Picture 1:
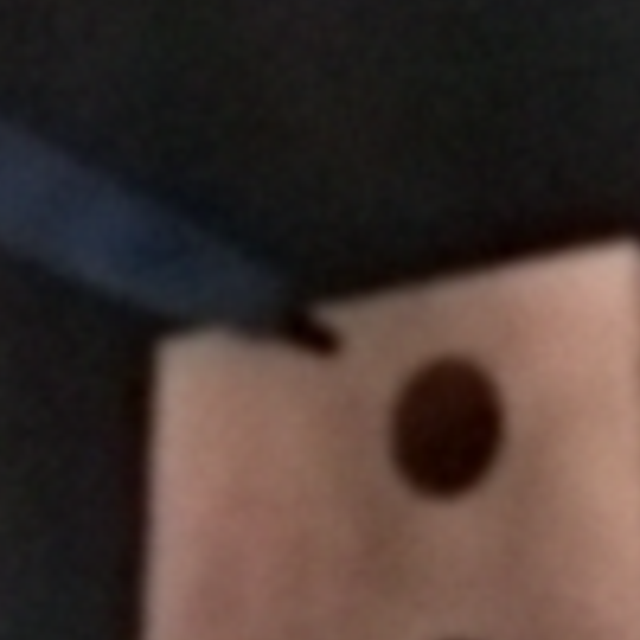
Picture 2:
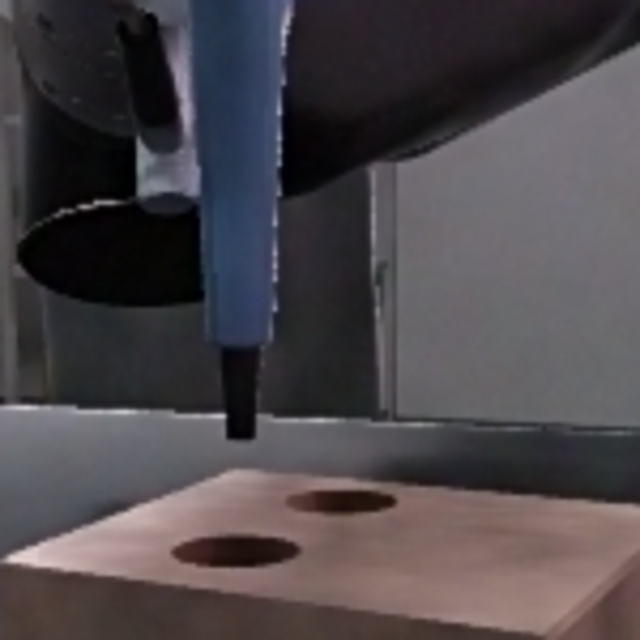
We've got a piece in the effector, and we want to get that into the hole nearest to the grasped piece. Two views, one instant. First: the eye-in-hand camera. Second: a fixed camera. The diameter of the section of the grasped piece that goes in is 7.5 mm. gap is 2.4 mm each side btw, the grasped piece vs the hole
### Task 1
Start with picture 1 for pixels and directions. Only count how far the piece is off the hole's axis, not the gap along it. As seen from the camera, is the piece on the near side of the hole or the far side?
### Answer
far
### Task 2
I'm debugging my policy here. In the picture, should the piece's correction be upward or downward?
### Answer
Downward
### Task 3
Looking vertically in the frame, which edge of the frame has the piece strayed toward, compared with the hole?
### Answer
The top edge
